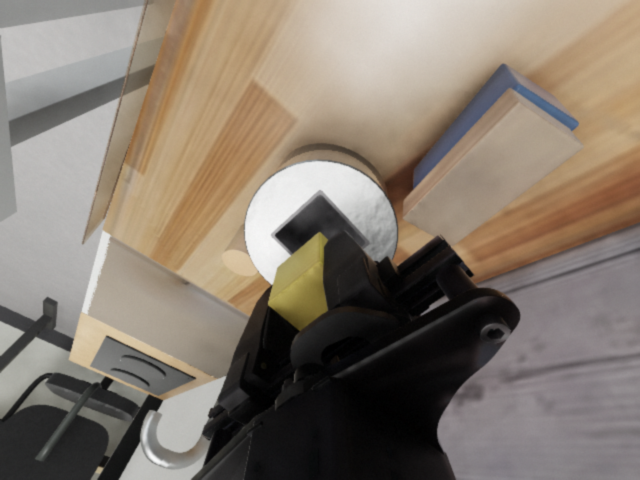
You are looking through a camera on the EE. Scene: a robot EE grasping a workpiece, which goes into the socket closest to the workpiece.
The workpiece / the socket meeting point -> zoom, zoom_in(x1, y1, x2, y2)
zoom_in(200, 160, 400, 360)
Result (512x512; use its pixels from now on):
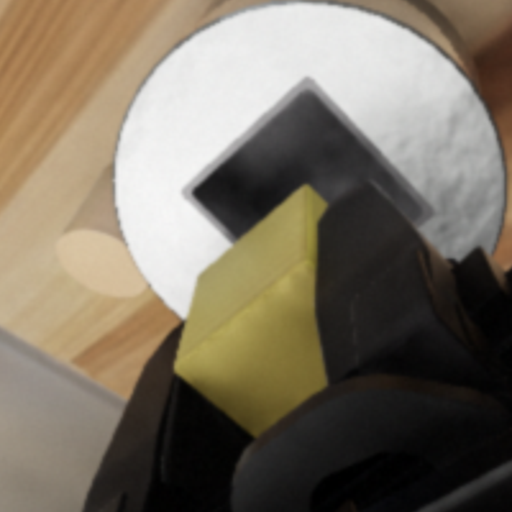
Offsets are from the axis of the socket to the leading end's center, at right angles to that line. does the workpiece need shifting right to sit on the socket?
no
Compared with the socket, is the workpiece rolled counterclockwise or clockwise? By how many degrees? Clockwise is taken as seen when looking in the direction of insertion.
0 degrees
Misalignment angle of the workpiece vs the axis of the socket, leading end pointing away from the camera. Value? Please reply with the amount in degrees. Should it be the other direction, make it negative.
-1
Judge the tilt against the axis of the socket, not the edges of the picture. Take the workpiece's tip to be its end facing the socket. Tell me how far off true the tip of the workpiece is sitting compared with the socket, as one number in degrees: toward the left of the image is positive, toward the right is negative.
3°
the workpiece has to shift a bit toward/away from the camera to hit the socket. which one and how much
toward, 13 mm
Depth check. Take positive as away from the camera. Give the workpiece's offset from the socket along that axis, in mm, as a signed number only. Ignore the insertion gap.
+13
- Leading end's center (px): (305, 281)
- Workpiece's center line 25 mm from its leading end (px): (305, 364)
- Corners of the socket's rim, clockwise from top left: (189, 192), (308, 85), (426, 212), (306, 305)
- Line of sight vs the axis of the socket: 23 degrees
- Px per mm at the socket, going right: 5.4
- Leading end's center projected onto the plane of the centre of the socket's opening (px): (307, 264)
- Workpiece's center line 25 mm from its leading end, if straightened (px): (295, 360)
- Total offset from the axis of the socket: 13 mm
